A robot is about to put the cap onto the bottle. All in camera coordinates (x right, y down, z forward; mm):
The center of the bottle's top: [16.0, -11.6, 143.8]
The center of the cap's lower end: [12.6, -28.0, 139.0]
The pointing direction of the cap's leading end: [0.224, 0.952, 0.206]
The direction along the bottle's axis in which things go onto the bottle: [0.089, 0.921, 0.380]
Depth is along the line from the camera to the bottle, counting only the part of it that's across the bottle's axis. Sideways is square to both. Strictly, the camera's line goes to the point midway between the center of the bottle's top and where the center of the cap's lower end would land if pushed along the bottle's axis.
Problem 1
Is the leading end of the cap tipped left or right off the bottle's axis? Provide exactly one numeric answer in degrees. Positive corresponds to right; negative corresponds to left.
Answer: +9
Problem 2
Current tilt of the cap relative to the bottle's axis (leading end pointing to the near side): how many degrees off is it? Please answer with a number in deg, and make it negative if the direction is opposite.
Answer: +9
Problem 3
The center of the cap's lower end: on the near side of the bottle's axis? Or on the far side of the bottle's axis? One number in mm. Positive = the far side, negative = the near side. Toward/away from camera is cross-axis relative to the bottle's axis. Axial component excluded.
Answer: +2
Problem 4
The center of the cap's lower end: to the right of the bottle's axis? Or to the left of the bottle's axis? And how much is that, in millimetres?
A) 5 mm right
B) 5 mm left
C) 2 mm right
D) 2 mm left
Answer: D
